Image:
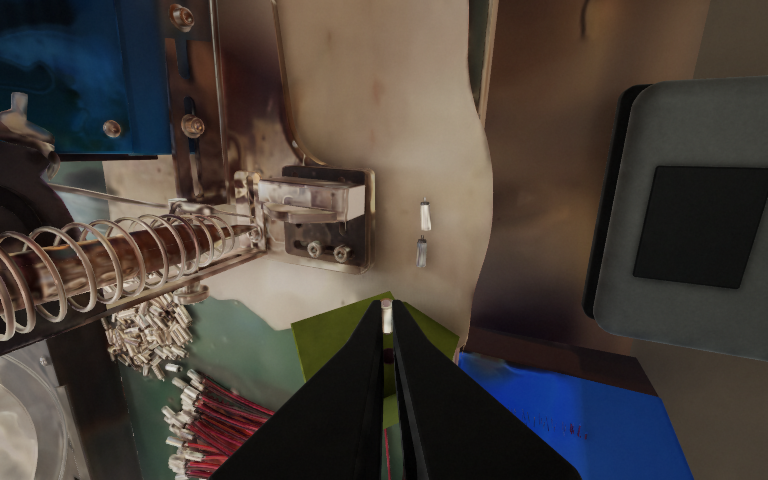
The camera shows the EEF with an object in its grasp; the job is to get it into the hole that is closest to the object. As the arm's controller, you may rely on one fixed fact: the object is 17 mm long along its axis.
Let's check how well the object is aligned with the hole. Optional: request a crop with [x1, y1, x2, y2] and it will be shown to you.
[340, 290, 440, 390]
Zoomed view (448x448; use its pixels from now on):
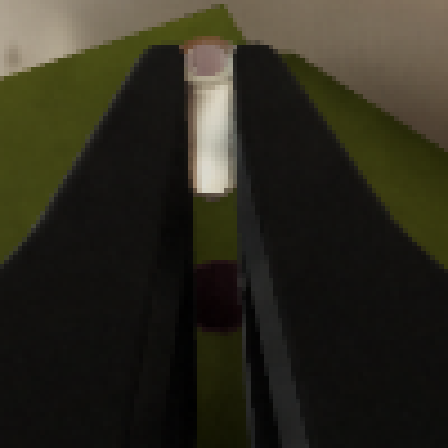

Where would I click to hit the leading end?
[212, 196]

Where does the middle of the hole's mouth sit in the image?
[219, 295]

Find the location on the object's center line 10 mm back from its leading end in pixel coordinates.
[208, 117]

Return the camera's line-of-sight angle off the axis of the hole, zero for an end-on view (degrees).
34

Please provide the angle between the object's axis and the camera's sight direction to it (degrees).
35

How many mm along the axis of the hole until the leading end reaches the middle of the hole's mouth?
10.8 mm

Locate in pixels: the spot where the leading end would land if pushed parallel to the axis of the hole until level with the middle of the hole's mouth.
[215, 277]

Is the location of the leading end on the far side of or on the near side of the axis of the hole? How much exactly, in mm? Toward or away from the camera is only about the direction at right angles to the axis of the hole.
1.8 mm to the far side

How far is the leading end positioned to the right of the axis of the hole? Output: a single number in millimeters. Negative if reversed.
-0.3

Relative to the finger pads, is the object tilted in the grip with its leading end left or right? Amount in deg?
0°

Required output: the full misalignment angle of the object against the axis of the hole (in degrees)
2

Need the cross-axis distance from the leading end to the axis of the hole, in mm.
1.9
